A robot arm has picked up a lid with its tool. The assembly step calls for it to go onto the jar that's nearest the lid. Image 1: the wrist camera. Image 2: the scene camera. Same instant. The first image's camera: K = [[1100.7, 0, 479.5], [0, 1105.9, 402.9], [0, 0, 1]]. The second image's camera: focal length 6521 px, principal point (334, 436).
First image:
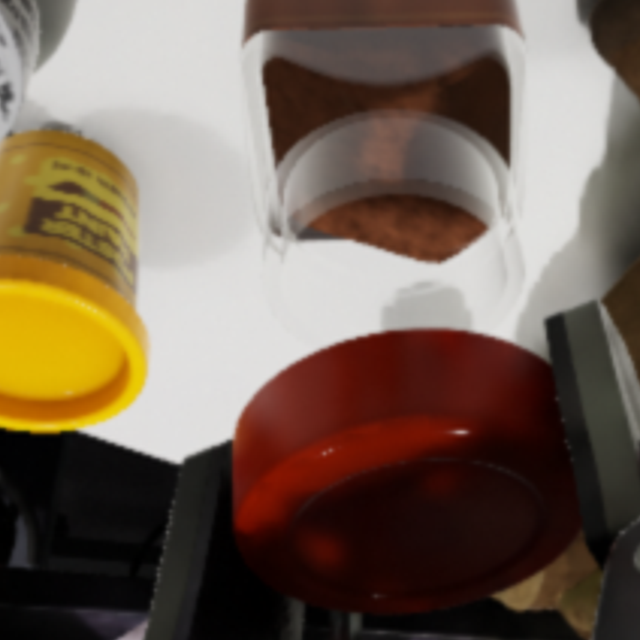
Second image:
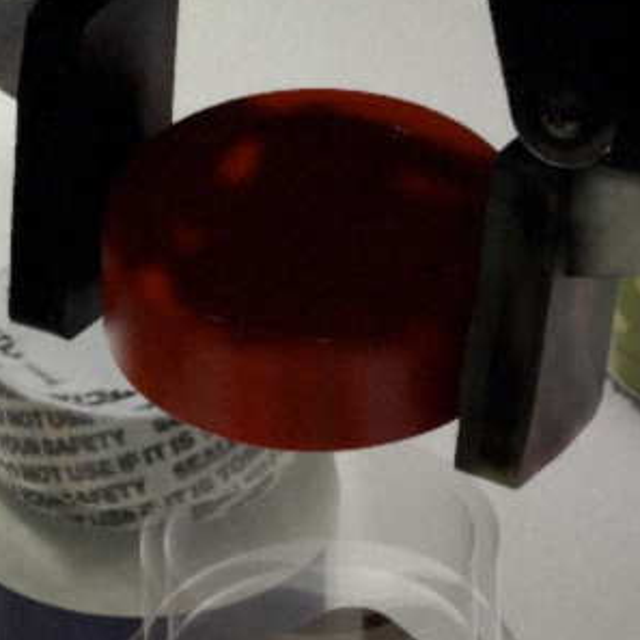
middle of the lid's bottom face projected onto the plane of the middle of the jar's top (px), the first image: (398, 281)
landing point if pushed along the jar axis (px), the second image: (323, 537)
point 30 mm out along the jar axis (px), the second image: (313, 304)
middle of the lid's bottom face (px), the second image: (317, 317)
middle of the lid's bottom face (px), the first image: (407, 441)
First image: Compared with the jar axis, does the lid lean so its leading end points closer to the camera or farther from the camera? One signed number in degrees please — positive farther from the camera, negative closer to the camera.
-1
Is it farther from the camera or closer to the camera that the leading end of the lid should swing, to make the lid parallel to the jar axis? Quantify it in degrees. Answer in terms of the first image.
1 degree farther
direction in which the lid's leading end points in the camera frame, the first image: [-0.14, -0.79, 0.60]
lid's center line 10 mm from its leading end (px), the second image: (317, 240)
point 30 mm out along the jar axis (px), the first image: (404, 451)
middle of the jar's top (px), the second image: (319, 535)
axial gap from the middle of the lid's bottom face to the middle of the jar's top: 28.6 mm
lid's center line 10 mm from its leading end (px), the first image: (416, 507)
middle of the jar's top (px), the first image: (395, 282)
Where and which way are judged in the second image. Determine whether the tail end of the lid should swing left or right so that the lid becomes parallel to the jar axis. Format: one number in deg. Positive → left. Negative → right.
+1
